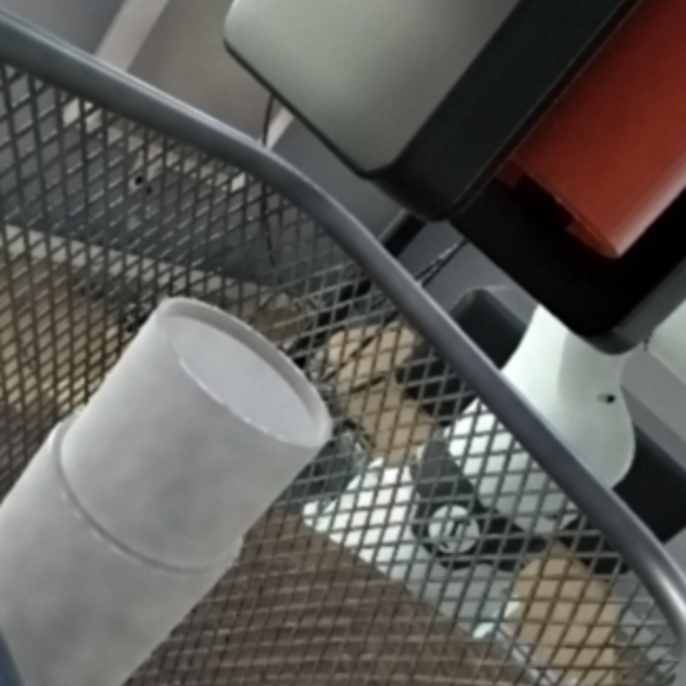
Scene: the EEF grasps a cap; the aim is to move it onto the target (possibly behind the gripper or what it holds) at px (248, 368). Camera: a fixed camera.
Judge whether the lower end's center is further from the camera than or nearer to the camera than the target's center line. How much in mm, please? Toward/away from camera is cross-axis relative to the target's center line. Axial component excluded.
11.7 mm nearer

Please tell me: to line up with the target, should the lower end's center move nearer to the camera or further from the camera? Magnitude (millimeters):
11.7 mm further
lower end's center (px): (477, 148)
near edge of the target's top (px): (217, 402)
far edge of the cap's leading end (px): (468, 153)
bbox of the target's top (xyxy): [156, 296, 331, 446]
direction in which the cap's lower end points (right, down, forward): [-0.60, 0.72, 0.35]
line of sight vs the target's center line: 69 degrees
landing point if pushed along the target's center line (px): (245, 425)
